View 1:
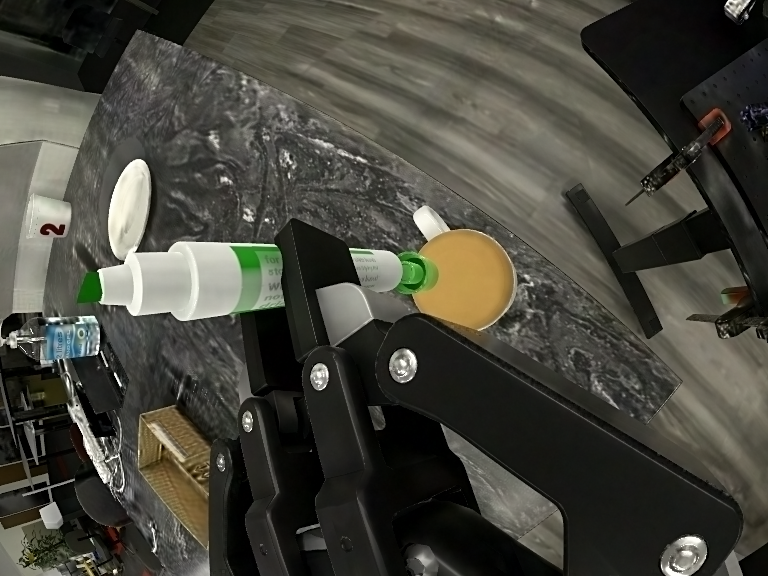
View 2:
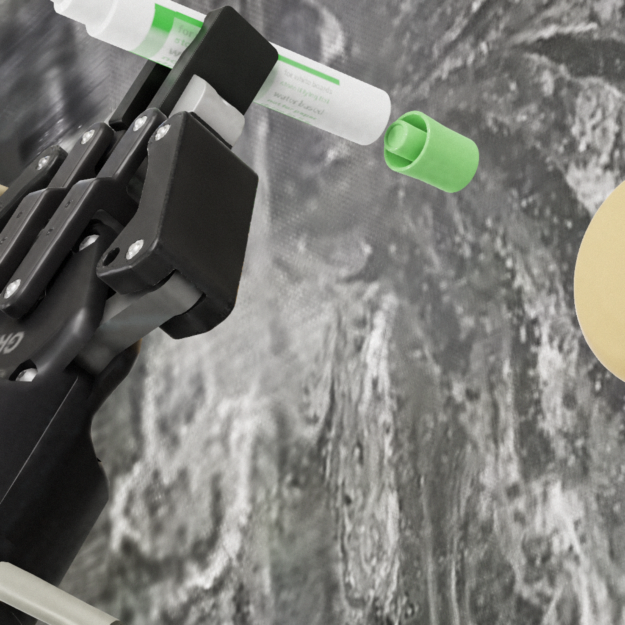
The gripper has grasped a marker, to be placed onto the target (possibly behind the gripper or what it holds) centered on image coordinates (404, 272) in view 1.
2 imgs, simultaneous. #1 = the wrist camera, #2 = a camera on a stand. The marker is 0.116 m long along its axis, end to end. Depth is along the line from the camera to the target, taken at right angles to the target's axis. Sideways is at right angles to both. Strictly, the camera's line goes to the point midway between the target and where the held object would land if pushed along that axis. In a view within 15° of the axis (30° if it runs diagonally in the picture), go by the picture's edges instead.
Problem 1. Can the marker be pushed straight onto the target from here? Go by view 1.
No. Swing the marker's tail end 4.3 degrees toward the top of the picture and 5.2 degrees to the near side, pivoting on its leading end. Move the marker 7 mm to the near side. Then slide it straight on.
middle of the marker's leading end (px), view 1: [385, 270]
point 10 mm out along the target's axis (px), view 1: [395, 271]
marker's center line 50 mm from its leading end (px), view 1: [305, 274]
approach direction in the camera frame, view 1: [0.39, 0.00, 0.92]
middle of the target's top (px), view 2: [394, 135]
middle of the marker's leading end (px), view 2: [373, 118]
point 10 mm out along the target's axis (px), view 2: [370, 123]
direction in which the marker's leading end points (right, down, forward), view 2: [0.80, 0.27, 0.54]
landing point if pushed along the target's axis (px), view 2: [384, 123]
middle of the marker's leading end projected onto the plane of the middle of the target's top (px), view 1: [388, 271]
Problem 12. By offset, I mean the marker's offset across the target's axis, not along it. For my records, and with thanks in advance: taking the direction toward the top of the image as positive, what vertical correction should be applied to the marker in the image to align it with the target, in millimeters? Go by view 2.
-2 mm
